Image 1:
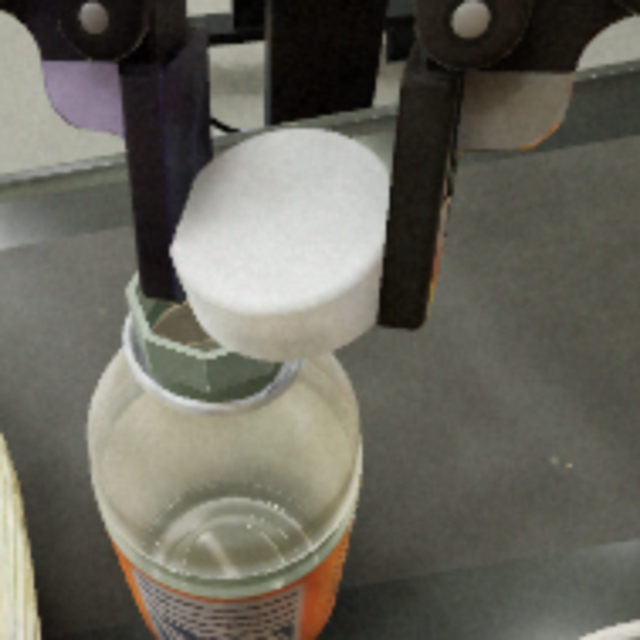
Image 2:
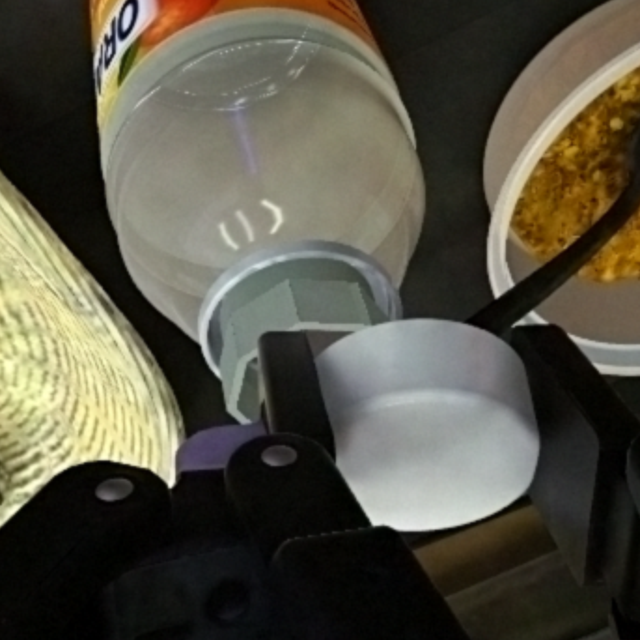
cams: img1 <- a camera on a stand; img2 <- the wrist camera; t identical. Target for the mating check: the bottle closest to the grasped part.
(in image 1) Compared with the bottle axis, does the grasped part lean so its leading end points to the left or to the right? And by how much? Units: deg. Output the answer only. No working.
Right, 10.4°
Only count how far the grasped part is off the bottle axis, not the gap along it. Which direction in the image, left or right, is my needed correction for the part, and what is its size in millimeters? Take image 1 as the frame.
Left, 13 mm
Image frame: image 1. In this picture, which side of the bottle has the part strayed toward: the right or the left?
It has strayed toward the right.
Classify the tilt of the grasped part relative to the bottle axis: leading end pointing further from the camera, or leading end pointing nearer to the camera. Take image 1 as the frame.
Further
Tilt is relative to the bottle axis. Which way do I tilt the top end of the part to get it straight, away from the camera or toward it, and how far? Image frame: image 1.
Away from the camera, 3.9 degrees
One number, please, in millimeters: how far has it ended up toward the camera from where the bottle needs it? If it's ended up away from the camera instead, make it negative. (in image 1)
+1 mm
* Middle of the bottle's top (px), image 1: [210, 288]
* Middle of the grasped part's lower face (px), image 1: [291, 269]
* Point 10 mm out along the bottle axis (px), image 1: [207, 248]
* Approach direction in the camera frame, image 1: [0.11, 0.48, 0.87]
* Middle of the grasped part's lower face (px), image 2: [411, 394]
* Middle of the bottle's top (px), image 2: [317, 389]
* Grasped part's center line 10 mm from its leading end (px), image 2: [417, 448]
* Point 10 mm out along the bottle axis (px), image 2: [331, 436]
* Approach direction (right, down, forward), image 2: [-0.10, -0.64, 0.77]
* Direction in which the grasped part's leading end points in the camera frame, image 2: [0.06, -0.72, 0.69]
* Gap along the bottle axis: 5 mm
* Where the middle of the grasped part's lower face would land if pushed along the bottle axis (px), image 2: [401, 369]
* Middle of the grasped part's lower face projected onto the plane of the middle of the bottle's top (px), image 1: [290, 290]
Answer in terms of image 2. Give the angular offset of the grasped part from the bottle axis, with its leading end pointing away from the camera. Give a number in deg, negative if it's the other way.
-3.3
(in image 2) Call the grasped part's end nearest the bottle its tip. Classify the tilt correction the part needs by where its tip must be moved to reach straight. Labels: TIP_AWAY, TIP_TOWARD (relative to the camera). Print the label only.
TIP_AWAY
